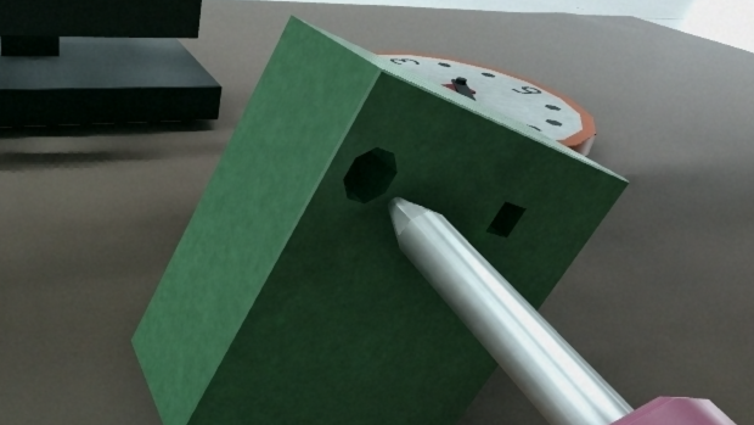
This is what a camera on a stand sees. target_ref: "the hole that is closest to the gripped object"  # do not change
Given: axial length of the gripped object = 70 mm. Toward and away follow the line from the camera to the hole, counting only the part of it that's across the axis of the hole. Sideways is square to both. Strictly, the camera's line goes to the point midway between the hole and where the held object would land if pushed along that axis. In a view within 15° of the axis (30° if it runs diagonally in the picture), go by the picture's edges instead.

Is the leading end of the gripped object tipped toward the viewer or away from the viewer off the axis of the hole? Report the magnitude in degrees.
toward, 4.2°

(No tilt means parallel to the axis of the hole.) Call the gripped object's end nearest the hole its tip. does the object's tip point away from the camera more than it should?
no

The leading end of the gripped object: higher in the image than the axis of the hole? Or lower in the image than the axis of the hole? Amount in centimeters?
lower, 0.08 cm

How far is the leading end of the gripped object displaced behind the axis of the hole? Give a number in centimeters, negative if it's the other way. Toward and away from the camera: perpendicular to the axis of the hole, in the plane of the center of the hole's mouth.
+0.62

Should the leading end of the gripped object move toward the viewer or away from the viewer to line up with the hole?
toward

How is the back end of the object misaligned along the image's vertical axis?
Tilted down

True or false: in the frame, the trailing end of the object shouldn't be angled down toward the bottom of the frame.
True

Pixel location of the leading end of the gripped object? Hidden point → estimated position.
[393, 202]

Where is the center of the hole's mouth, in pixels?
[370, 176]

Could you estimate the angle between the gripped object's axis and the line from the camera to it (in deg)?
52.9°

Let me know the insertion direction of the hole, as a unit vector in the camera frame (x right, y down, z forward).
[-0.38, -0.47, 0.80]

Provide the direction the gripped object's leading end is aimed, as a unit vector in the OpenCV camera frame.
[-0.37, -0.57, 0.73]

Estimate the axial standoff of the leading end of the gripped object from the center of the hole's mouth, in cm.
0.12 cm

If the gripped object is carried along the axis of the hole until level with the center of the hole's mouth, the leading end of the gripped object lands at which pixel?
[389, 198]
